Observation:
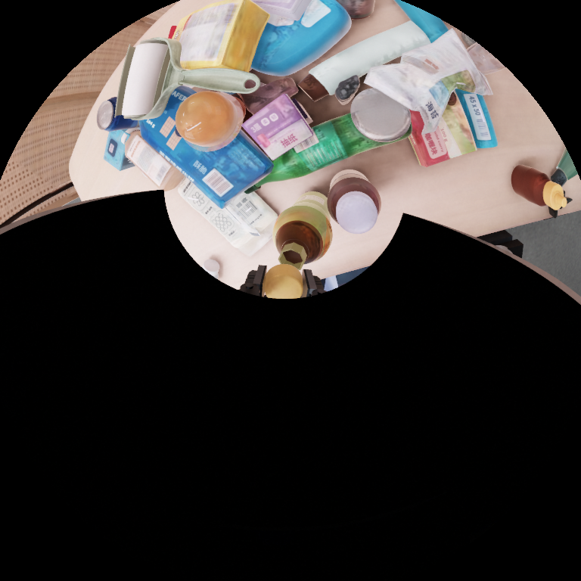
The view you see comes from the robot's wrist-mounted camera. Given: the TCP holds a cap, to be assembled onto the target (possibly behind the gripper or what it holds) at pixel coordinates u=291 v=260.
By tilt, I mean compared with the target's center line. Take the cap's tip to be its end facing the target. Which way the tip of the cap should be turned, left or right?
It should be turned to the right.
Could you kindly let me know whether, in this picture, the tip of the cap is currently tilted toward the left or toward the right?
The tip is tilted toward the left.
